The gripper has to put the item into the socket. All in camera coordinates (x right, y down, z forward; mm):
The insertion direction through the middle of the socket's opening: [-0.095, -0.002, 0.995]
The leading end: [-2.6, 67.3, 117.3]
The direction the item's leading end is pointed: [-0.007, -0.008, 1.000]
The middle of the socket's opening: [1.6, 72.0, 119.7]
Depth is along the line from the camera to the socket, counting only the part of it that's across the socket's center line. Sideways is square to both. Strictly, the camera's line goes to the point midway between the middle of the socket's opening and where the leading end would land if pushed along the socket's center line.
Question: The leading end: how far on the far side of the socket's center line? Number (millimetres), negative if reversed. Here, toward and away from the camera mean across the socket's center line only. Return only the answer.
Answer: -5

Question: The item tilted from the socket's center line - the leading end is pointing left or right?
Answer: right

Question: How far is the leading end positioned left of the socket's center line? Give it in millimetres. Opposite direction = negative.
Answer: 4
